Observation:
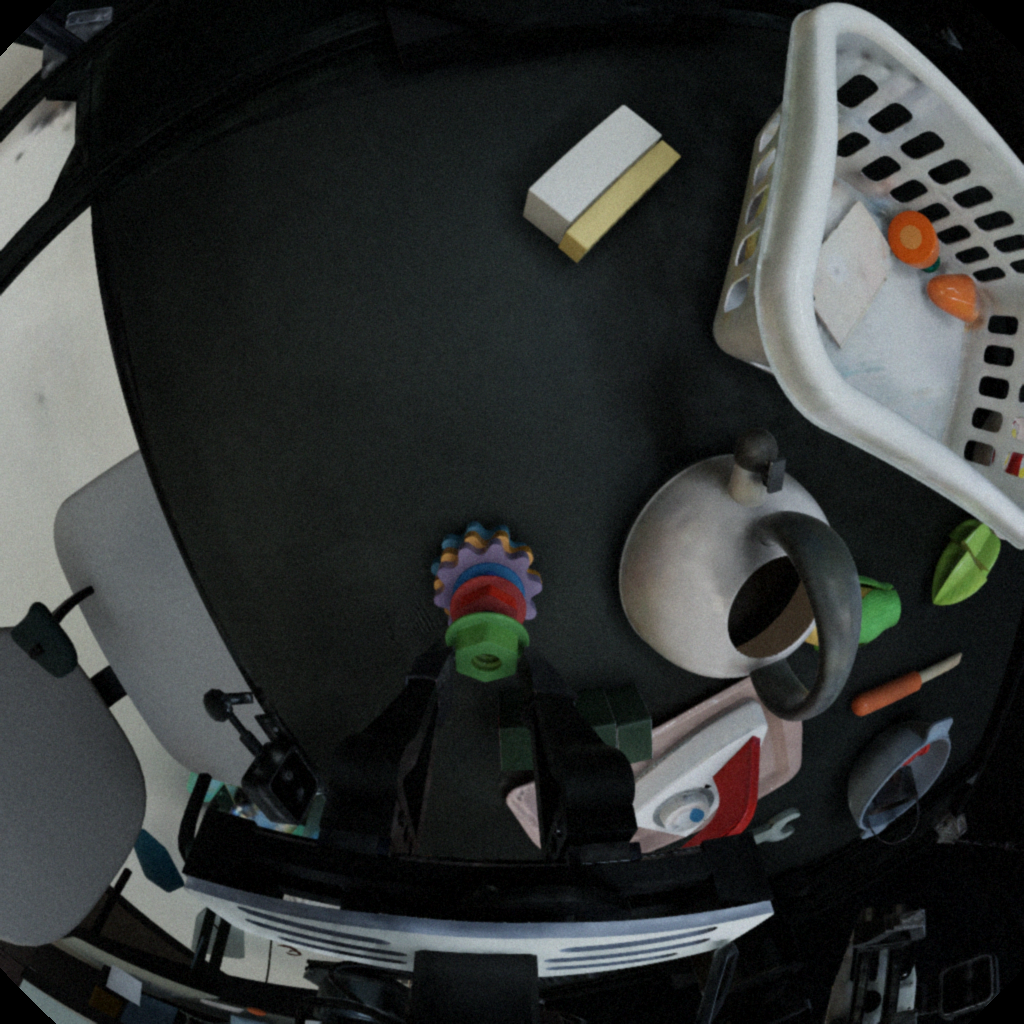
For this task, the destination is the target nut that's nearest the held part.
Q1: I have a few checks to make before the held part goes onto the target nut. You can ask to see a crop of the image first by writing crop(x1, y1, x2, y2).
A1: crop(410, 550, 550, 690)
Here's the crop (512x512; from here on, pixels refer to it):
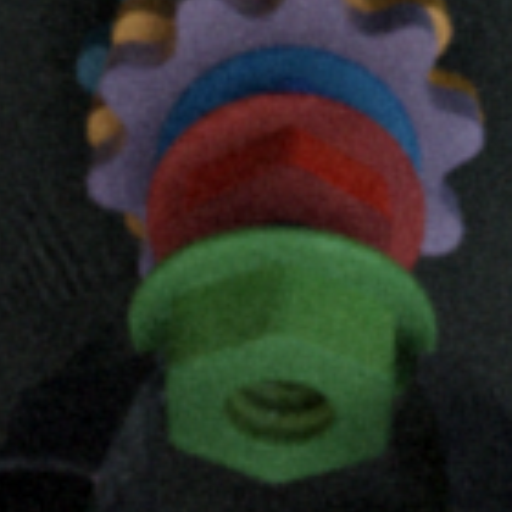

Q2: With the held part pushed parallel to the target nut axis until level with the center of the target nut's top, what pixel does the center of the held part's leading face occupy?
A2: [282, 280]

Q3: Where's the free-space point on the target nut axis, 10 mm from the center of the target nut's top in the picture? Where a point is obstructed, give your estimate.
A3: [286, 310]

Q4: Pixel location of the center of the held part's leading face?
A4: [282, 323]

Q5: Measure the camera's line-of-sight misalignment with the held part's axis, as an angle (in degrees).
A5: 51

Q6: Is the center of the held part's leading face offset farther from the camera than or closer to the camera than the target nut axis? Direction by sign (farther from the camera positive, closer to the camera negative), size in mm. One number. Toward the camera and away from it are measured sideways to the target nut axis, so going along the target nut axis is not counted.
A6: 2

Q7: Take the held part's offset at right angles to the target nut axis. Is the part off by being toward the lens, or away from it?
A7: Away from the lens, 2 mm.

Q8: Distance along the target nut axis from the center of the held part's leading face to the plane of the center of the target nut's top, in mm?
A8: 10 mm

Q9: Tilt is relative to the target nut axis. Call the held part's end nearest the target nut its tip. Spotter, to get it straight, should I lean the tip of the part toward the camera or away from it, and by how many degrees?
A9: Away from the camera, 20°

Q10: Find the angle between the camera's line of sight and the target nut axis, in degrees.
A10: 29

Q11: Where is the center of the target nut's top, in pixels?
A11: [286, 267]
